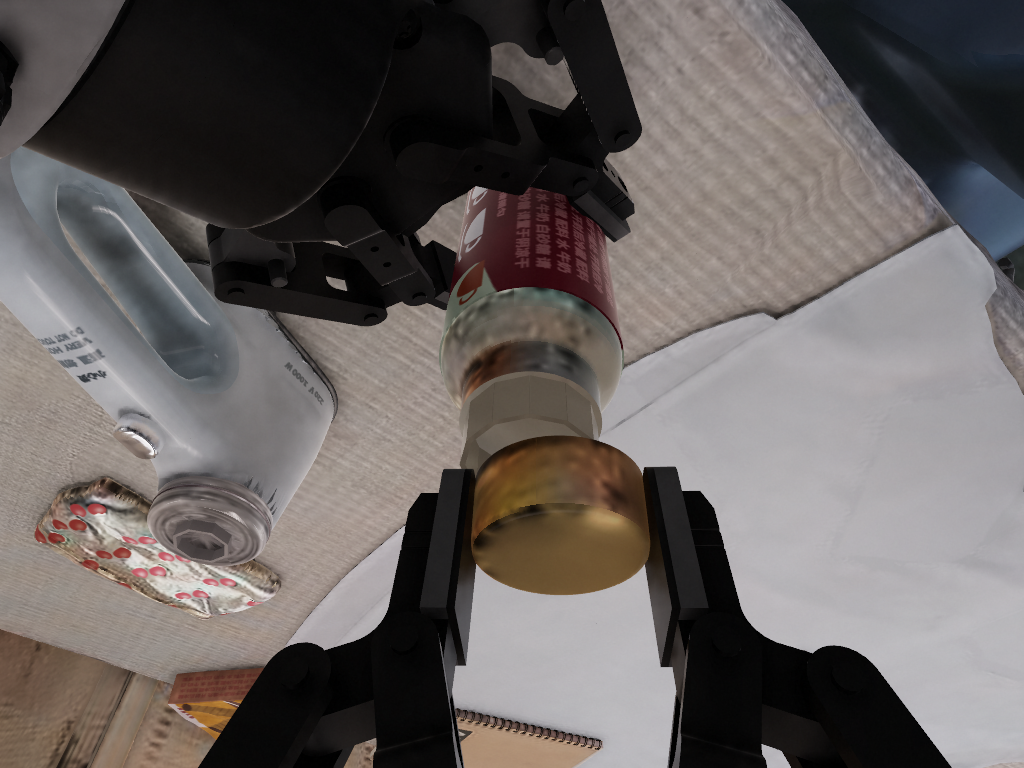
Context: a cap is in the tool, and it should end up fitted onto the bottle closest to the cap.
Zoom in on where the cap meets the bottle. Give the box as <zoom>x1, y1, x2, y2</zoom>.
<zoom>400, 370, 730, 700</zoom>
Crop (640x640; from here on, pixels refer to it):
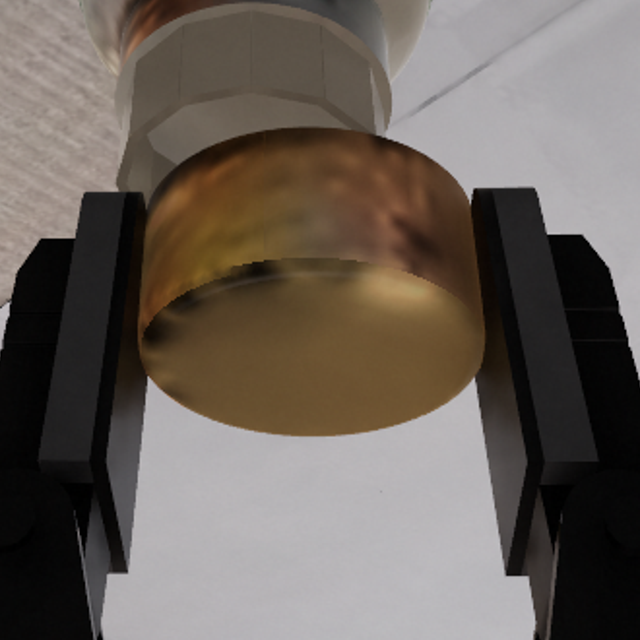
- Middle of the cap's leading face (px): (307, 227)
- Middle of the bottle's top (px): (251, 183)
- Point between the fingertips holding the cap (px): (307, 272)
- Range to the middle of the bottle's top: 16.3 cm
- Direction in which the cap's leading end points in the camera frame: [0.03, -0.73, 0.69]
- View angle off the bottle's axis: 48°
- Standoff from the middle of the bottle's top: 6 mm
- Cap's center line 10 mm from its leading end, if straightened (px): (310, 293)
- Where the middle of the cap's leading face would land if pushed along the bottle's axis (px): (306, 192)

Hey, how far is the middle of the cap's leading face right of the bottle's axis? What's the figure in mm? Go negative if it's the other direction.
7

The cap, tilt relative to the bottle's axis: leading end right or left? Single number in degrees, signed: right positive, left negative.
1

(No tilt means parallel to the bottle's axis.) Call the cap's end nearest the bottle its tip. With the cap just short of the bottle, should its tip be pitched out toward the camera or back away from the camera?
Back away from the camera

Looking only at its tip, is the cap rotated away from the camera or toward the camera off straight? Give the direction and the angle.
Toward the camera, 5°

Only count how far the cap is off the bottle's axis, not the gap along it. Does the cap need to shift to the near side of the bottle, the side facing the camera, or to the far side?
near

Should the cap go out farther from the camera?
No
